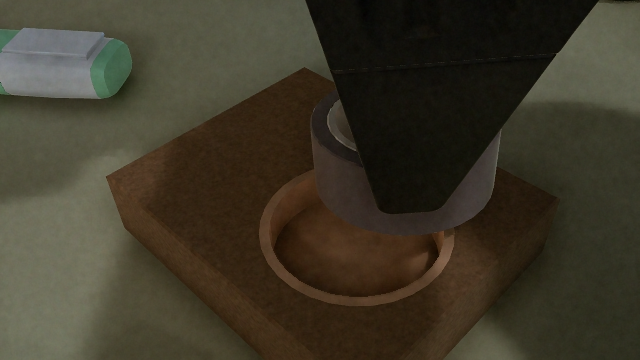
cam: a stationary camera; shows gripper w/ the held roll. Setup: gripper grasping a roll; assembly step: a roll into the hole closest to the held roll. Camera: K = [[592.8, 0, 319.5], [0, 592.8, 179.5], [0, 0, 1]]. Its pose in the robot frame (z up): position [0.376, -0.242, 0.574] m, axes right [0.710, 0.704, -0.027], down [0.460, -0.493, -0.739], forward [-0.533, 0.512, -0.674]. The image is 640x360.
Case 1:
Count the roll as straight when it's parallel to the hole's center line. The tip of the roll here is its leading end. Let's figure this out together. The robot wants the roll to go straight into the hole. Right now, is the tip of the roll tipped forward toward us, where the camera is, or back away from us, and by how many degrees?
Forward toward us, 5.0 degrees.

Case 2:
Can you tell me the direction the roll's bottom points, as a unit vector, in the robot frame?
[0.10, -0.03, -0.99]

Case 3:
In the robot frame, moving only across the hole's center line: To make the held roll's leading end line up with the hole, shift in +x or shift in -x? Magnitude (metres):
-x, 0.0037 m

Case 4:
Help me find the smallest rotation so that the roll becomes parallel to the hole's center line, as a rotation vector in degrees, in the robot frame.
[2, 6, 0]

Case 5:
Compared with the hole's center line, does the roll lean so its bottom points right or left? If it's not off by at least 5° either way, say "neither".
neither

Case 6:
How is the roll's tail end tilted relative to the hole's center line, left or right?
left

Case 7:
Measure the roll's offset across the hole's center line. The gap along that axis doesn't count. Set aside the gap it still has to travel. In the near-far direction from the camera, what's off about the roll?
It's too far from the camera.

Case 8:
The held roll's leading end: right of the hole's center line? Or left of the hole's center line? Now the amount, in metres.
right, 0.0093 m

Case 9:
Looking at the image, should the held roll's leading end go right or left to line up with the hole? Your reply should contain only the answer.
left
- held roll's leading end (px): (402,177)
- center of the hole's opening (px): (355,225)
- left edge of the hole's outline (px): (270,220)
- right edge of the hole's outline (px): (444,231)
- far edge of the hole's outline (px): (361,168)
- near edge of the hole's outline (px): (349,296)
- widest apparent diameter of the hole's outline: 175 px
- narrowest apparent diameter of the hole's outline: 127 px
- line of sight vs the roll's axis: 53.0°
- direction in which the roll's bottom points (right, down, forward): [0.07, 0.80, 0.60]
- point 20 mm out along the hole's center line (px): (357,153)

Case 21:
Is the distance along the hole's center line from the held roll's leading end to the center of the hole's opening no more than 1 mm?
no
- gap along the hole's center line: 0.0093 m
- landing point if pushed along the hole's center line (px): (400,209)
